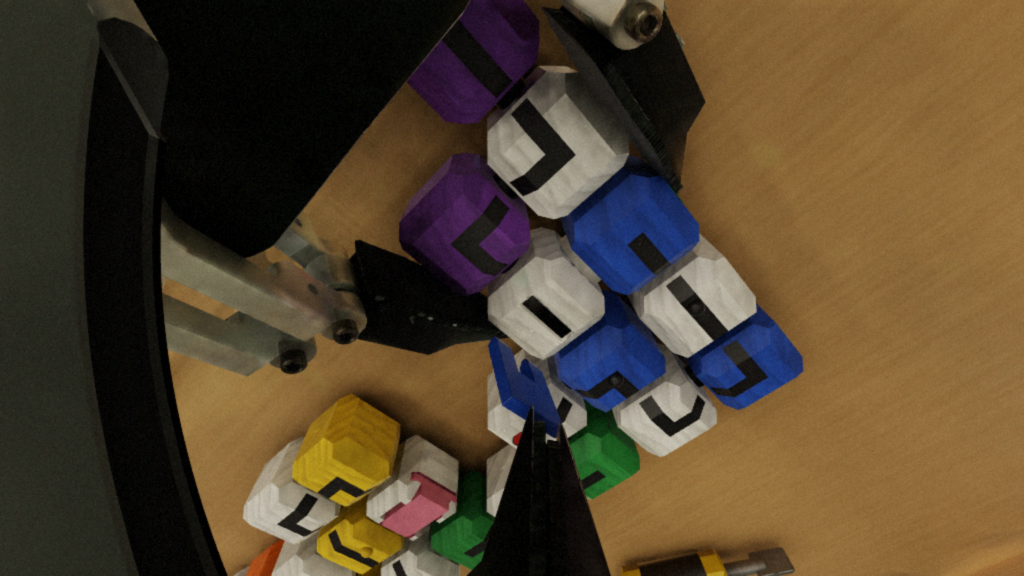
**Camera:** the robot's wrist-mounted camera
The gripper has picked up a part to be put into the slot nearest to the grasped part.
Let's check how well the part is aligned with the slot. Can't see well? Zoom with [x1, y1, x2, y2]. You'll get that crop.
[400, 220, 640, 460]
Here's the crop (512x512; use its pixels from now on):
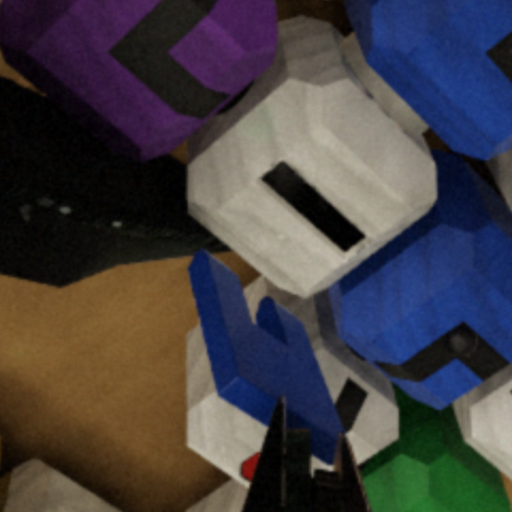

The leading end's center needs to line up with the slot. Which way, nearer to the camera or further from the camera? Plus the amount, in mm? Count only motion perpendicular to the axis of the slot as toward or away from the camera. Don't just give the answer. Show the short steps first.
Leading end at (241, 282), slot at (314, 210)
Gap along the axis ≈ 17.7 mm
Pushed straight in, it lands at (234, 197)
Its miss has a component of 24.6 px nearer to the camera
Scale that way ≈ 6.38 px/mm
Offset = 24.6 / 6.38 = 3.9 mm
=> Further, 3.9 mm

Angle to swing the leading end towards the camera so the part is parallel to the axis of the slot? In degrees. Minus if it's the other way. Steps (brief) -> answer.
Leading end at (241, 282)
20 mm back along its center line: (281, 407)
If it were straight, that would be at (252, 413)
The difference has a component of 0.6 px nearer to the camera
At about 7.62 px/mm, that's 0.6 / 7.62 = 0.1 mm
Its back end leans asin(0.1 / 20) = 0° that way
=> 0

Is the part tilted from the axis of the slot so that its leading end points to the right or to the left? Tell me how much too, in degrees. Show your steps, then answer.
Leading end at (241, 282)
20 mm back along its center line: (281, 407)
If it were straight, that would be at (252, 413)
The difference has a component of 29.2 px to the right
At about 10.49 px/mm, that's 29.2 / 10.49 = 2.8 mm
Its back end leans asin(2.8 / 20) = 8° that way, so its leading end points to the left
=> Left, 8°
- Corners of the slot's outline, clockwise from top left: (260, 181), (283, 162), (367, 238), (345, 254)
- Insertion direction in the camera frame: [-0.05, -0.50, 0.87]
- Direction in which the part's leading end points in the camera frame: [-0.19, -0.47, 0.86]
